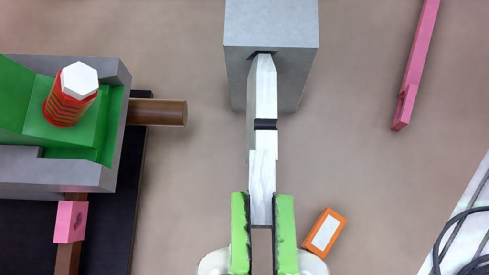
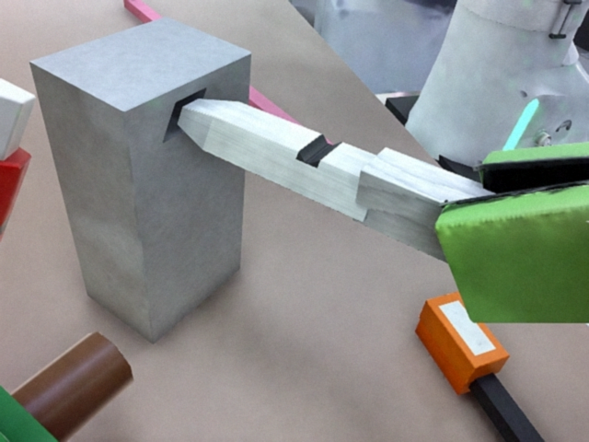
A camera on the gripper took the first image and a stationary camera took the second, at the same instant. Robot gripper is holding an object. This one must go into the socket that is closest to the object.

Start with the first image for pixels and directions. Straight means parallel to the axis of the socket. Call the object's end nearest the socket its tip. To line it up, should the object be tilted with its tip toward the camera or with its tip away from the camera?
Tilt it 3° with its tip toward the camera.
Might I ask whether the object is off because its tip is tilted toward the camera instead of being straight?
No
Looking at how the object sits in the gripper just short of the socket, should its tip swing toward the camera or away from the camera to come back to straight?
Its tip should swing 3° toward the camera.
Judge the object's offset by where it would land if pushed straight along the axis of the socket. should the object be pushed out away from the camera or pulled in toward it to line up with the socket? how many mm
pushed out away from the camera, 1.5 mm
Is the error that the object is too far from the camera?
No
